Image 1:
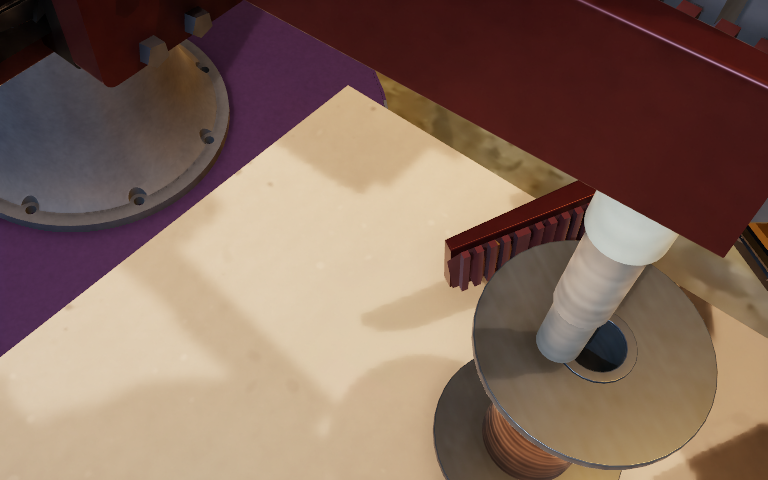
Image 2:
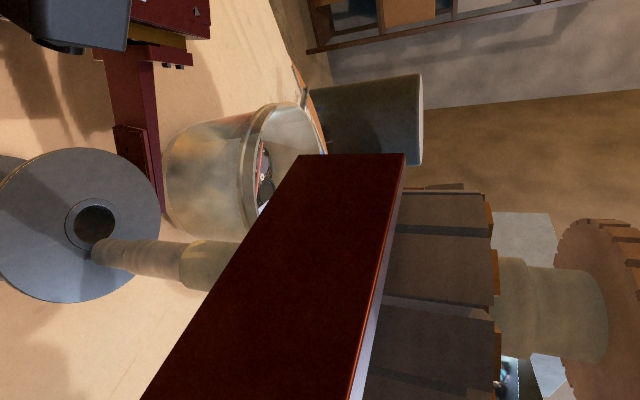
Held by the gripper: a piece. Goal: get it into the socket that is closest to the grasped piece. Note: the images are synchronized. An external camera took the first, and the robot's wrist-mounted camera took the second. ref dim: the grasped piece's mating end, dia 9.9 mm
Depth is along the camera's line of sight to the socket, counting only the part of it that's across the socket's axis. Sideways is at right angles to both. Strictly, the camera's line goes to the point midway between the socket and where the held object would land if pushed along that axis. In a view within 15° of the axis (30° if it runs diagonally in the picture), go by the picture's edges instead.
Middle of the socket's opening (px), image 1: (596, 342)
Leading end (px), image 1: (557, 344)
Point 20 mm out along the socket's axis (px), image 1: (627, 300)
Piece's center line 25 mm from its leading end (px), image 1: (592, 286)
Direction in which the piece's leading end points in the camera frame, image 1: [-0.08, 0.55, 0.83]
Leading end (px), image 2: (104, 251)
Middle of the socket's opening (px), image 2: (95, 224)
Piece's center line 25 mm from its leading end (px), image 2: (152, 258)
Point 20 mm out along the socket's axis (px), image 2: (133, 226)
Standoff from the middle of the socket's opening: 3 mm
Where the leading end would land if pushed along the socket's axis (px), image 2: (99, 251)
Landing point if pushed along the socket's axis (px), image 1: (553, 349)
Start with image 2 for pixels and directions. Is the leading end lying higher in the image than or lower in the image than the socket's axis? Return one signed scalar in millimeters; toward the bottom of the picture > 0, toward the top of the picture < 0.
10
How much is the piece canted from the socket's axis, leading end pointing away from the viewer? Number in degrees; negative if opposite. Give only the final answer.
1
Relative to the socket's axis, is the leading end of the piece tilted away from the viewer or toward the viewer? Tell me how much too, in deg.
1 degree away
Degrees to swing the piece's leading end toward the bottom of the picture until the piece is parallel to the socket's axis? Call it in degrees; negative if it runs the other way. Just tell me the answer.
0
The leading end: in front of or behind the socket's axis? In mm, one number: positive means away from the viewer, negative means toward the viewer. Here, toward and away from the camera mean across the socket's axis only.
3
